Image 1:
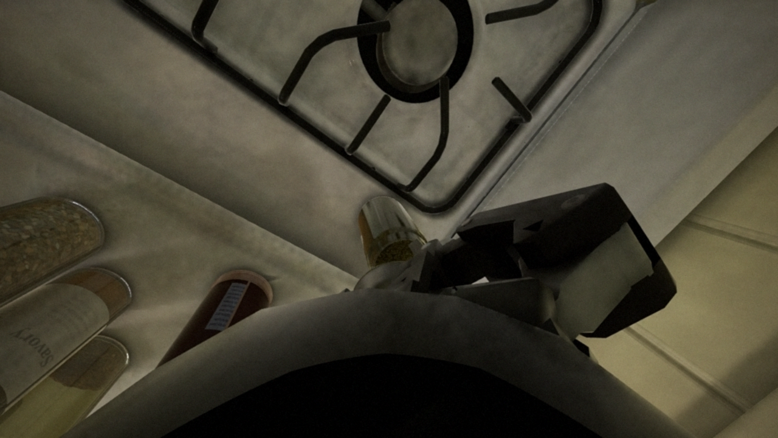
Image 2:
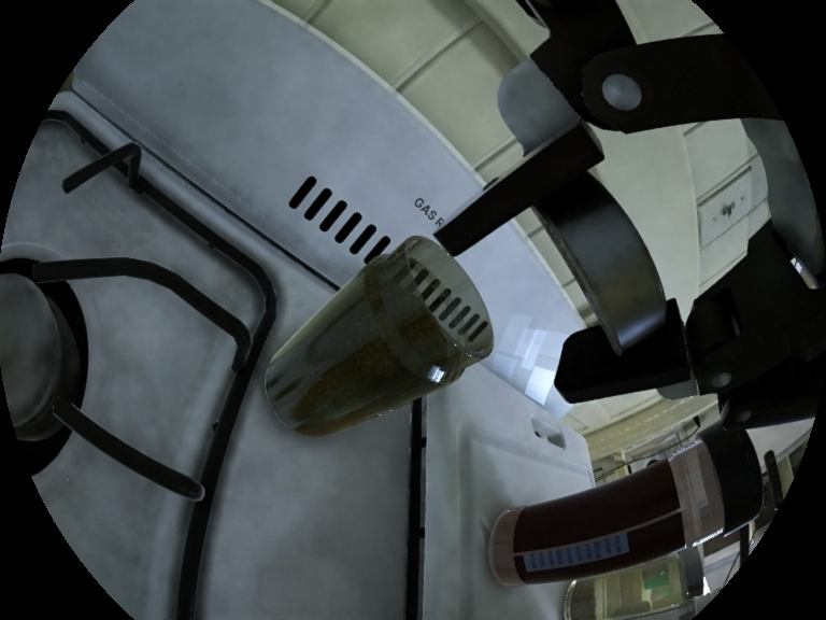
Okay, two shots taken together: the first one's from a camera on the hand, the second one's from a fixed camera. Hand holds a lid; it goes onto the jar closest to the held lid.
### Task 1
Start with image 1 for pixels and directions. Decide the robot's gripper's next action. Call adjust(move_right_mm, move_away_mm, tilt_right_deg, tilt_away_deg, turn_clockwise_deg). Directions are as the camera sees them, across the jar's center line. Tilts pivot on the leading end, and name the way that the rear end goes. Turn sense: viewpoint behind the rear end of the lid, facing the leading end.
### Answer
adjust(11.4, 4.2, 0, -1, 0)
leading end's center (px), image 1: [394, 297]
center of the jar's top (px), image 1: [403, 265]
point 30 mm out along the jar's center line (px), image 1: [415, 294]
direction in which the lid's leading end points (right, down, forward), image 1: [-0.18, -0.37, 0.91]
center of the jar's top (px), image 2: [454, 292]
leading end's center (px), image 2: [572, 271]
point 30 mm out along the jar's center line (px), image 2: [544, 232]
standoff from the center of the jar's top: 31 mm
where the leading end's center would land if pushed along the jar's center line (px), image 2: [473, 330]
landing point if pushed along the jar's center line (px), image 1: [384, 267]
